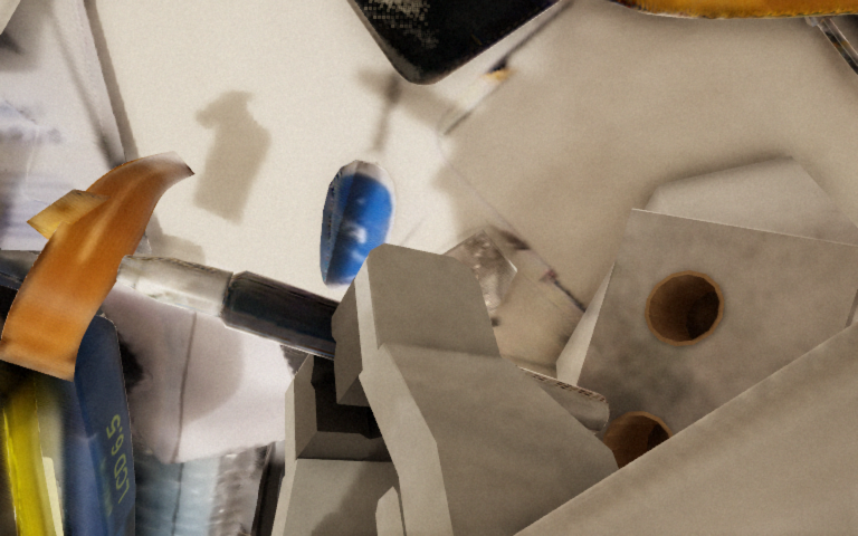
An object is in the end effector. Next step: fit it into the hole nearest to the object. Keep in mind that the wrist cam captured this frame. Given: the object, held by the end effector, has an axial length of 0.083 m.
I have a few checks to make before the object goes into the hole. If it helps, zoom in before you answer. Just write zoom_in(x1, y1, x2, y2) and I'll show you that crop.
zoom_in(530, 296, 770, 536)
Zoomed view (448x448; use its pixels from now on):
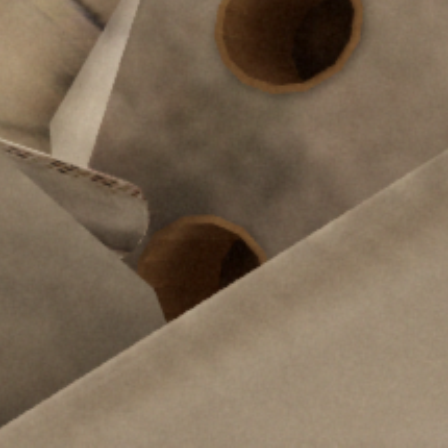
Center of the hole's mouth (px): x=201, y=285
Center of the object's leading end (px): x=130, y=223
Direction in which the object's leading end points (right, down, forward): [0.90, 0.33, 0.30]
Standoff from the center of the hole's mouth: 6.2 mm
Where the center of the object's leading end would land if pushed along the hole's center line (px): x=161, y=224
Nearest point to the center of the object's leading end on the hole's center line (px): x=170, y=287
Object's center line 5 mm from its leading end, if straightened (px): x=103, y=222

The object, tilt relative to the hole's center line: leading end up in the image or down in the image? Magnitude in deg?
14 degrees down

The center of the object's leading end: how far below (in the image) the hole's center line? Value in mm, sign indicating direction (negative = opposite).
-5.9

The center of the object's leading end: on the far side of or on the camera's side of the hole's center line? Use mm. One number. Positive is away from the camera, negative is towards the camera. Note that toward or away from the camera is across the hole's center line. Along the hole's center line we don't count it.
3.7

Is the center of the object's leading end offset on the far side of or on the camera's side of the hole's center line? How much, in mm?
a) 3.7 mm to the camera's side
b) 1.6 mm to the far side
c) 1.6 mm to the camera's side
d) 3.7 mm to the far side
d

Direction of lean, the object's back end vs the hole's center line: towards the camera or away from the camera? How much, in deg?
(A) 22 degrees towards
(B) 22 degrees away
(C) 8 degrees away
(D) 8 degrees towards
B
